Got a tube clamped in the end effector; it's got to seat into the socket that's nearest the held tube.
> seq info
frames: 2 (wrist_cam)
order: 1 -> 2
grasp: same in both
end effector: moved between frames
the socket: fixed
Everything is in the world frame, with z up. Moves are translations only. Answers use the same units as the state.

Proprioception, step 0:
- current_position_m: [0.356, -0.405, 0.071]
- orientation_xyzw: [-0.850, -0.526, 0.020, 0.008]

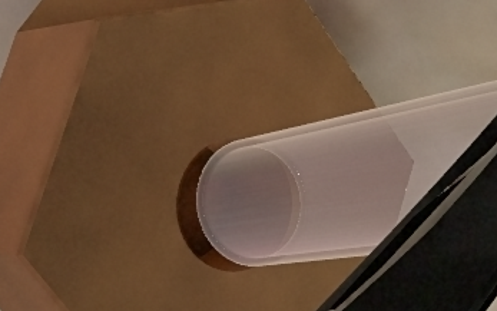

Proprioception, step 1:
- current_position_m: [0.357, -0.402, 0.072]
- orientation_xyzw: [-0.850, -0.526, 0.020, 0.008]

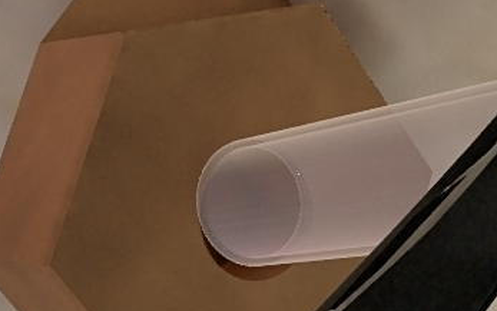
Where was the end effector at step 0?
[0.356, -0.405, 0.071]
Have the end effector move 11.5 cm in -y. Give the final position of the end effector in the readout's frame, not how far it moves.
[0.357, -0.517, 0.072]
